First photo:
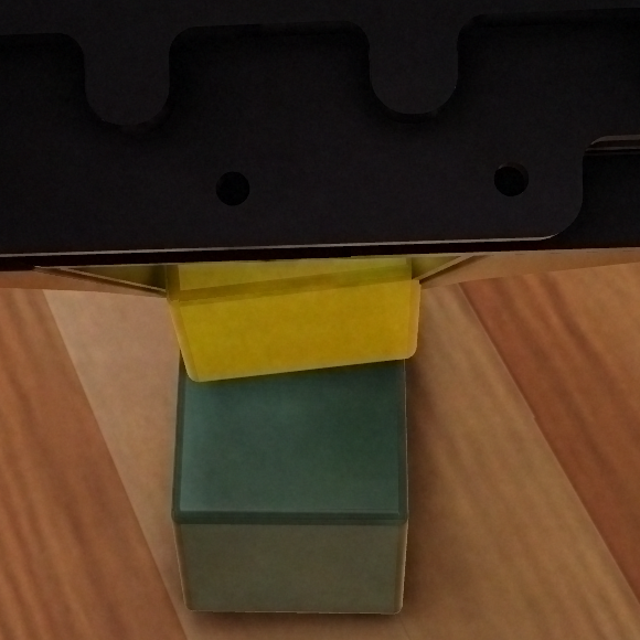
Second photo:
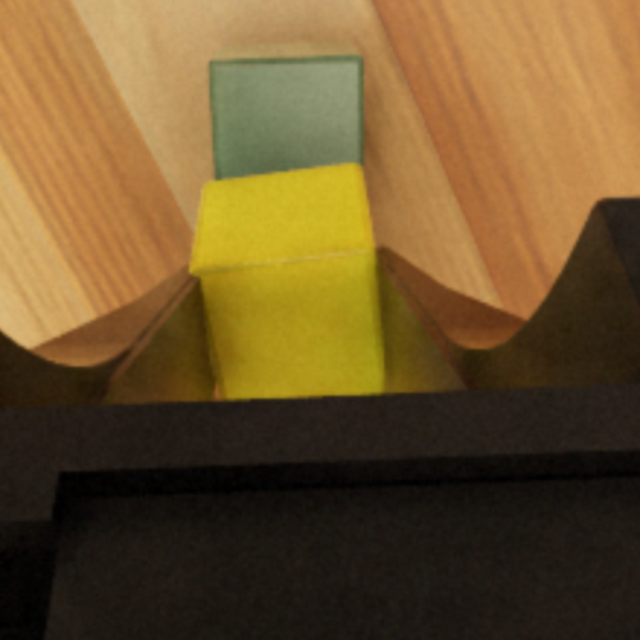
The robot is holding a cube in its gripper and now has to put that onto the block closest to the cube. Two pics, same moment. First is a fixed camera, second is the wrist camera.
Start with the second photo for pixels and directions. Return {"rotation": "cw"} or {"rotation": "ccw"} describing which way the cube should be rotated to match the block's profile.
{"rotation": "cw"}
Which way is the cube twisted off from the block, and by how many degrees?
Counterclockwise, 6.5°
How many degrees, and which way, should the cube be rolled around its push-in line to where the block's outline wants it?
6.5° clockwise.
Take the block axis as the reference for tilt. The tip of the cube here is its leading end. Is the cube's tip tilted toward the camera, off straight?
Yes.
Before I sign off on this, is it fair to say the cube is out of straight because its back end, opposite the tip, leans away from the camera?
Yes
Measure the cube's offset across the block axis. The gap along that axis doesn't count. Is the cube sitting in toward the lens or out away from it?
out
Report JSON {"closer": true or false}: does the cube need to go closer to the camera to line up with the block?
{"closer": true}
